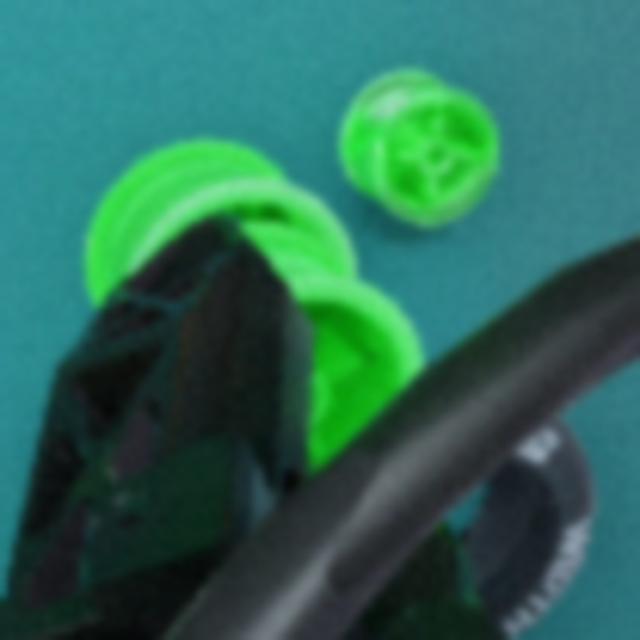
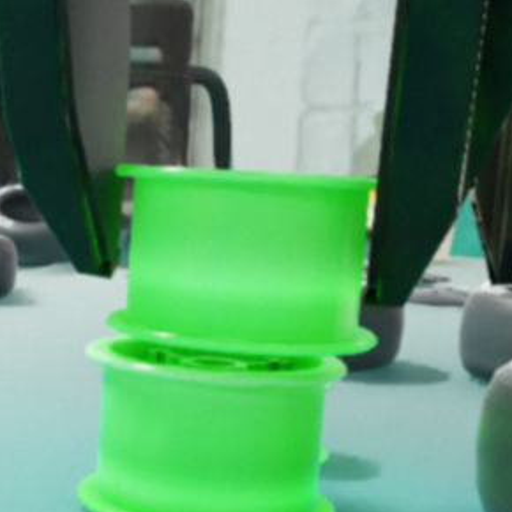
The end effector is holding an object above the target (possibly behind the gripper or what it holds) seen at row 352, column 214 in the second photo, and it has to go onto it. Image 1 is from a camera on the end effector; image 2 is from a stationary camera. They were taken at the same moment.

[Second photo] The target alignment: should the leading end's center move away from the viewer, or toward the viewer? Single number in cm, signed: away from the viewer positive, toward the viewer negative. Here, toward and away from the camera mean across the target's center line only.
+0.35
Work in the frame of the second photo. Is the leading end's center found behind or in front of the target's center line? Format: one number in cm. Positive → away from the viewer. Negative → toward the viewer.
-0.35
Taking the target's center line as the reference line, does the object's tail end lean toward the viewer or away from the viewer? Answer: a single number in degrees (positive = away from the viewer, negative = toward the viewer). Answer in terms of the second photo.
-1
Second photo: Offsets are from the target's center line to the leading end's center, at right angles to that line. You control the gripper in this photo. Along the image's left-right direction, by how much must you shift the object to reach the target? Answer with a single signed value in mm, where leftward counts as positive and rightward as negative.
+2.9 mm
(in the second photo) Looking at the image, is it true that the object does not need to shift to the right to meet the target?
Yes
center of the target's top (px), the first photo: (243, 300)
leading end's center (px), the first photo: (244, 340)
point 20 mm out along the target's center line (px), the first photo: (299, 357)
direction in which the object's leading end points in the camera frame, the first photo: [-0.32, -0.36, 0.88]
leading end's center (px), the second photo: (238, 333)
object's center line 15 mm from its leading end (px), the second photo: (247, 216)
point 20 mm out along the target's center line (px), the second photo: (224, 200)
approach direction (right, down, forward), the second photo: [-0.05, 0.99, 0.11]
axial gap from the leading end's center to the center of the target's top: 0.31 cm
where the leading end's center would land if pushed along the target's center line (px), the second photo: (236, 358)
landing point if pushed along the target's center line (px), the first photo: (236, 331)
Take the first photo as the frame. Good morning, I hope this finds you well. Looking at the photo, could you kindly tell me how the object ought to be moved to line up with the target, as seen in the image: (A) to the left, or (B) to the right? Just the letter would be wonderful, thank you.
B
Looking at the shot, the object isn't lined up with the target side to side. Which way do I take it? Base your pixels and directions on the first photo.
Right
